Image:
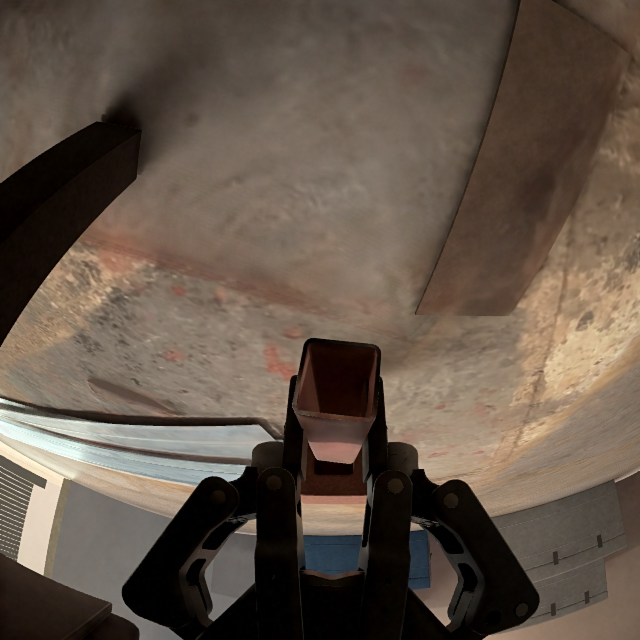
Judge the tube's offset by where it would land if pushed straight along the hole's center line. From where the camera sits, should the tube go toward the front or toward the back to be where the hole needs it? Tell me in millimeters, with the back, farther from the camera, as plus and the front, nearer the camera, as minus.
-2 mm
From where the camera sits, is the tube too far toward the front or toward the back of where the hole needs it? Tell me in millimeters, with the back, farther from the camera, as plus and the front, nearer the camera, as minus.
+2 mm
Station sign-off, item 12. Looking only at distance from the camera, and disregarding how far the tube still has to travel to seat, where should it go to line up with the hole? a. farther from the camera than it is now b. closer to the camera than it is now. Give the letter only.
b
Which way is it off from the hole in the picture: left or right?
Right
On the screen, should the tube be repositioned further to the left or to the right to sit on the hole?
It should be repositioned further to the left.
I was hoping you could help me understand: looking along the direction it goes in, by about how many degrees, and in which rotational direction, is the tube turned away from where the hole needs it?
7° clockwise
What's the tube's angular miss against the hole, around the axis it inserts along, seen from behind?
7 degrees clockwise
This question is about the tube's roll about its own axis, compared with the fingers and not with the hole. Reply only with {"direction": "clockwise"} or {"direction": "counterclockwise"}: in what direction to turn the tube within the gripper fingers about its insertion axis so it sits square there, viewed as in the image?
{"direction": "counterclockwise"}
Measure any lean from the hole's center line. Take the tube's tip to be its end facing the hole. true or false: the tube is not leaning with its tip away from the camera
false
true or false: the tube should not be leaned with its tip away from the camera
true
